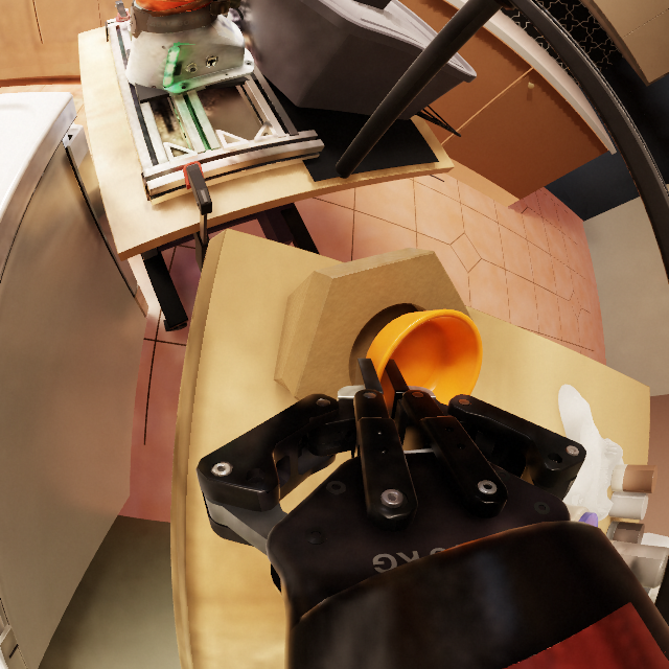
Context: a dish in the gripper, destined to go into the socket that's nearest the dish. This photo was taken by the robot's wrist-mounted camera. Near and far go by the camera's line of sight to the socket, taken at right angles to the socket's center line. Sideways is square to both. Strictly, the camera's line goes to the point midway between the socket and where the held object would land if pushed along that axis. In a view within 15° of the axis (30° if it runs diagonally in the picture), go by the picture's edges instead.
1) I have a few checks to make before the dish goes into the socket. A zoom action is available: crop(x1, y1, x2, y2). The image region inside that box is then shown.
crop(300, 250, 500, 450)
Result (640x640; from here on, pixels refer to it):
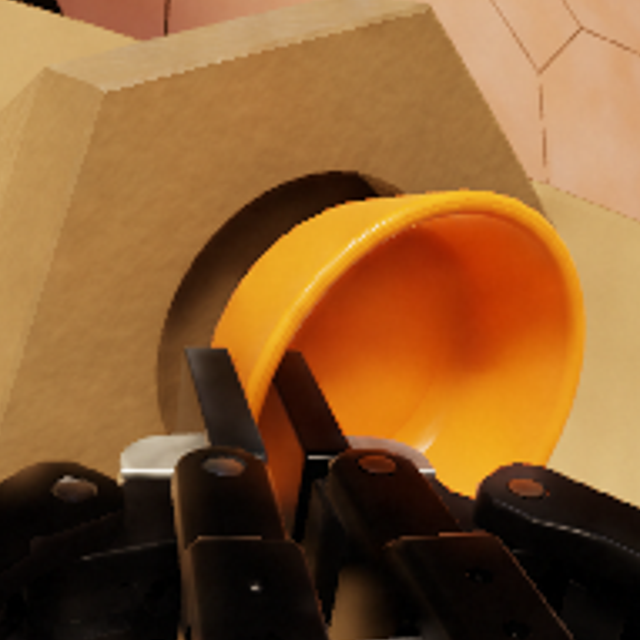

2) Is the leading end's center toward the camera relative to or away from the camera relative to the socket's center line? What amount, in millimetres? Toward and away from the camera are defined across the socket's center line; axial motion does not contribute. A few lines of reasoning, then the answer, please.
Leading end at x=340, y=353, socket at x=315, y=344
Gap along the axis ≈ 18.1 mm
Pushed straight in, it lands at x=289, y=321
Its miss has a component of 33.9 px toward the camera
Scale that way ≈ 3.71 px/mm
Offset = 33.9 / 3.71 = 9.1 mm
So: 9.1 mm toward

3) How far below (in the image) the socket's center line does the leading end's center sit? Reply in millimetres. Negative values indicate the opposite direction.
-1.1
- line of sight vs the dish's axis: 43 deg
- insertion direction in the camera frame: [-0.40, -0.30, 0.87]
